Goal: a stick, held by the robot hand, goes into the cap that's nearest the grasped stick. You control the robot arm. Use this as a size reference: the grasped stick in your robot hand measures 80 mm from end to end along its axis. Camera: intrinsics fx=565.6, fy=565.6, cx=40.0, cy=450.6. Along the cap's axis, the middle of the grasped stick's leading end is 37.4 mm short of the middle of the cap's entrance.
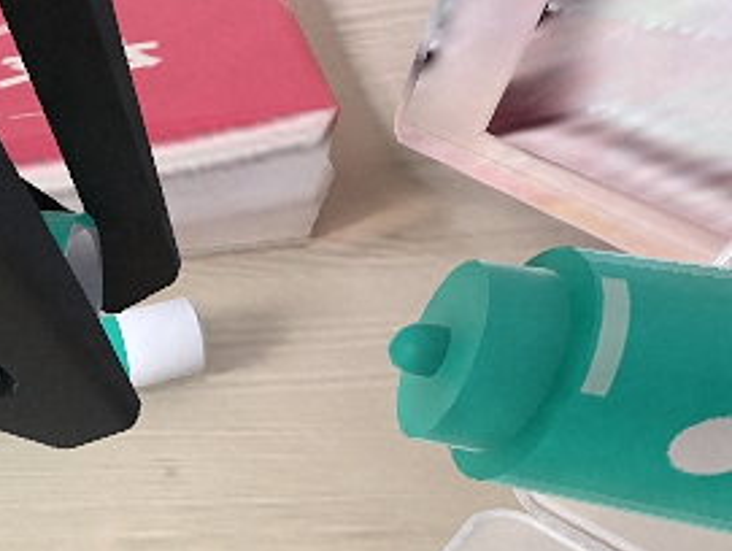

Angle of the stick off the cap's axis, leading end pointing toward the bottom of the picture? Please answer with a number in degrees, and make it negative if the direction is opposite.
-4
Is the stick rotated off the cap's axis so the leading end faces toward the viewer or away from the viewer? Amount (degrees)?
toward, 3°
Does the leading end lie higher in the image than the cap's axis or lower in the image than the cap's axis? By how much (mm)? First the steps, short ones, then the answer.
Leading end at (389, 344), cap at (78, 312)
Gap along the axis ≈ 37.4 mm
Pushed straight in, it lands at (73, 315)
Its miss has a component of 2.6 px toward the bottom of the picture
Scale that way ≈ 7.61 px/mm
Offset = 2.6 / 7.61 = 0.3 mm
Answer: lower, 0.3 mm
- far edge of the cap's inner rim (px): (97, 314)
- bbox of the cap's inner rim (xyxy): [53, 231, 99, 388]
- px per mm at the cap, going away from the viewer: 2.0
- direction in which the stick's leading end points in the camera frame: [-0.95, -0.23, 0.23]
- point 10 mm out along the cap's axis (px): (151, 319)
